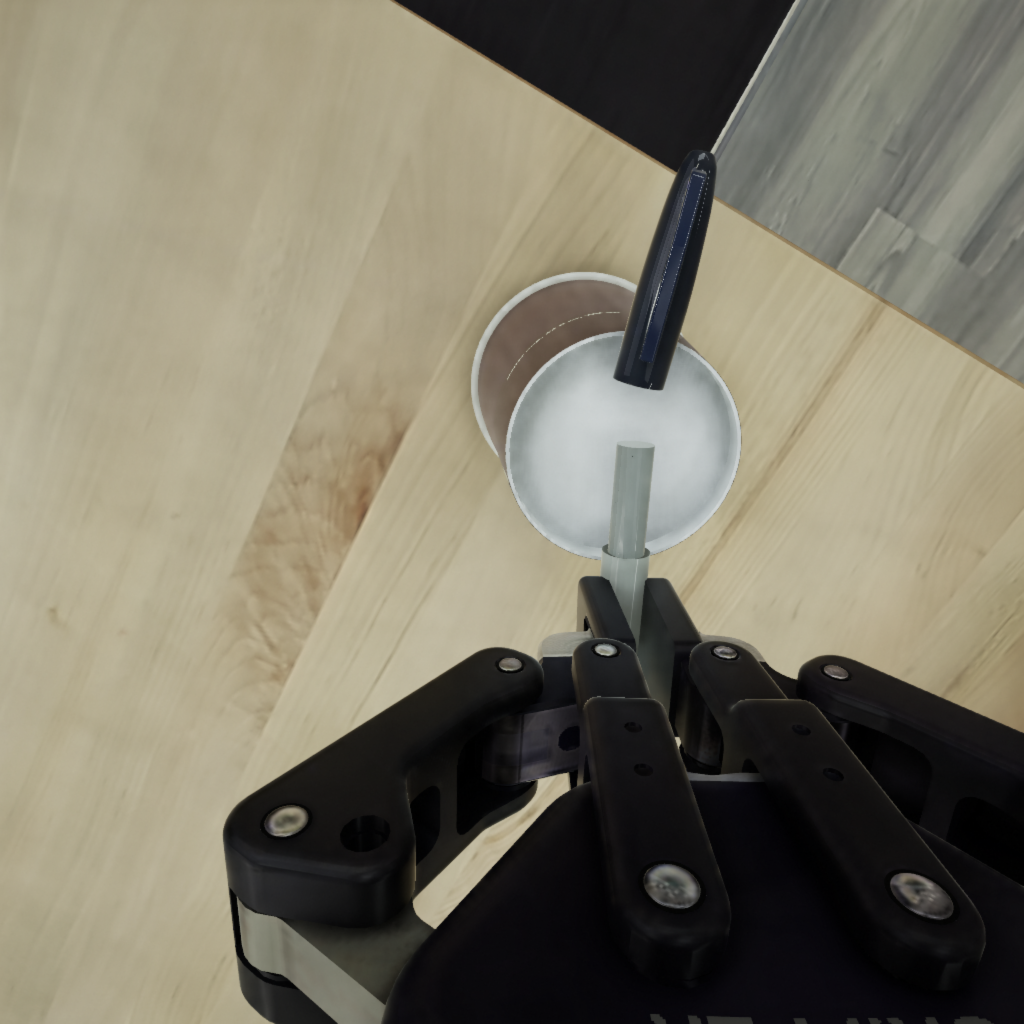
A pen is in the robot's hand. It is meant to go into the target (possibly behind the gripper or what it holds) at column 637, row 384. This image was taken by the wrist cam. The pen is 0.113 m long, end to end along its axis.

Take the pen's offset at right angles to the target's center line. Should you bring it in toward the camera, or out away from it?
Out away from it
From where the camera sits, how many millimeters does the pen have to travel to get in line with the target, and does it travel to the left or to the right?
3.5 mm, to the left
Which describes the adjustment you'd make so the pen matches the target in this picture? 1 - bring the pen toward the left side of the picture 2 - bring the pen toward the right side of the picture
1
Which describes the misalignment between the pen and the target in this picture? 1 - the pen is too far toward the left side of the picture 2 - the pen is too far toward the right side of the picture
2
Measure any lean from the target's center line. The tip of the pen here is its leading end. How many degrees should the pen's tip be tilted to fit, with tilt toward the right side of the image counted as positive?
10.8°
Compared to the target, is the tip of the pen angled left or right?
Left.
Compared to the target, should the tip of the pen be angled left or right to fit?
Right.
